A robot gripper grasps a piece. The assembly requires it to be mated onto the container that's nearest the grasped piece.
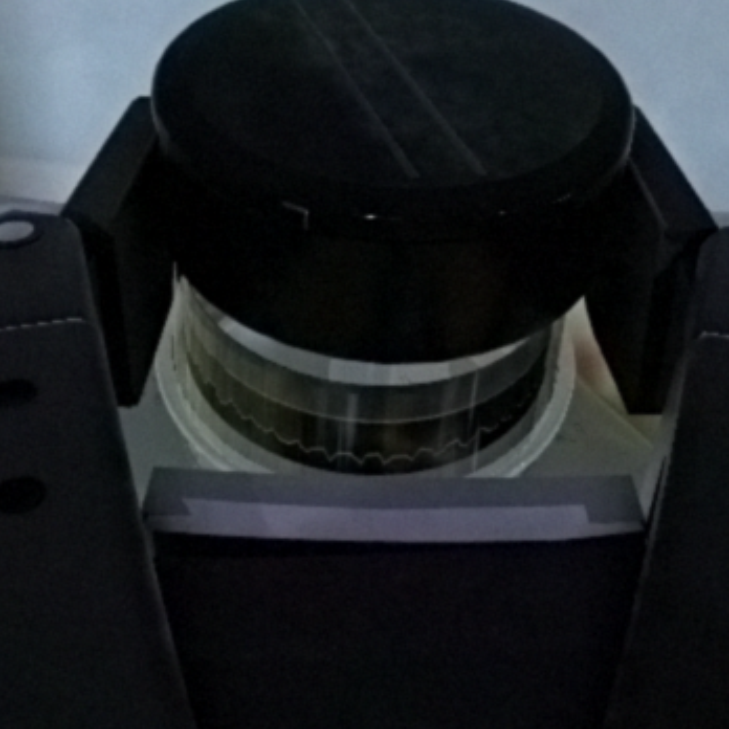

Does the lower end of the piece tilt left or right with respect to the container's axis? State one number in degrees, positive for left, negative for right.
0
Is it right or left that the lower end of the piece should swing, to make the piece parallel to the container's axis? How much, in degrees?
0°
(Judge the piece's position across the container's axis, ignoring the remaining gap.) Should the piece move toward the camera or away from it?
toward
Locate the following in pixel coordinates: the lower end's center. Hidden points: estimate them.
(384, 206)
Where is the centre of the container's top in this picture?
(374, 246)
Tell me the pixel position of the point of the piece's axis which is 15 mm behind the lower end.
(393, 101)
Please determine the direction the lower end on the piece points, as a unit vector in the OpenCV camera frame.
[-0.04, 0.84, 0.55]
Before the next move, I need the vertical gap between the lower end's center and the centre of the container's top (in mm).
3 mm
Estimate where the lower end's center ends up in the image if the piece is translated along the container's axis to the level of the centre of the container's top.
(383, 226)
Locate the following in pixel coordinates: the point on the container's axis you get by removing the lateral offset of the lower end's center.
(375, 226)
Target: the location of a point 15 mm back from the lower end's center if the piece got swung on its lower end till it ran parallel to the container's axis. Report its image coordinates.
(393, 101)
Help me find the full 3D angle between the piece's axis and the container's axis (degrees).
0°
